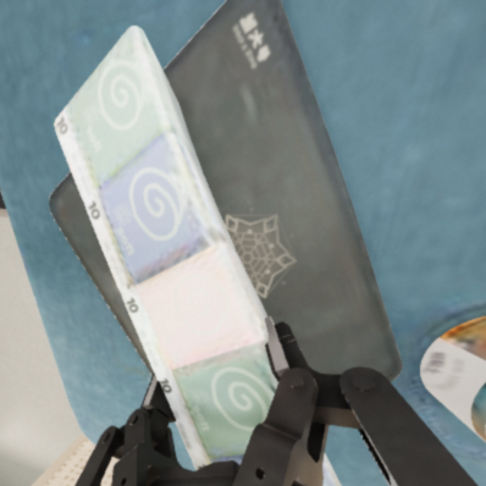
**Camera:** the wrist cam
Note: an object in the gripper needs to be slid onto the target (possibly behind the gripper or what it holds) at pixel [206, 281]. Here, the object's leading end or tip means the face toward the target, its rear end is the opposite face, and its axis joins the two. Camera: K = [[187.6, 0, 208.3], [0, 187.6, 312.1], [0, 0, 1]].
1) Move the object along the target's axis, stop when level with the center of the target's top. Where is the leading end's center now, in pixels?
[218, 295]
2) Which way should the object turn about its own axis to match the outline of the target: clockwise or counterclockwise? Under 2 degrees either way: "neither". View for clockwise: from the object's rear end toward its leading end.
neither
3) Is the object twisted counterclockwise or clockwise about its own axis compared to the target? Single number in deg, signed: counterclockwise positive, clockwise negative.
0
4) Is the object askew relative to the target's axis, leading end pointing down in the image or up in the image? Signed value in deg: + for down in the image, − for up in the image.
+10
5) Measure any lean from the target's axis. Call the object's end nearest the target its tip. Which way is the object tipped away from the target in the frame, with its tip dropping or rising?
dropping
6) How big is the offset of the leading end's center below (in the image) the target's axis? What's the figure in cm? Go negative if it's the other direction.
+1.19
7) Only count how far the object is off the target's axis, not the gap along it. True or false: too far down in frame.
True
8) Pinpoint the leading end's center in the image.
[211, 303]
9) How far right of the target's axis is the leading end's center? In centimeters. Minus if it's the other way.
+1.12
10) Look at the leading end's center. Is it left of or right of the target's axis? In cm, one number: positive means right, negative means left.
+1.12
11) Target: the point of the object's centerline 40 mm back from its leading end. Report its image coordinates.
[187, 310]
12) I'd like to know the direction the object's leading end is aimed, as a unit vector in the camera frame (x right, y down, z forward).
[0.34, -0.14, 0.93]
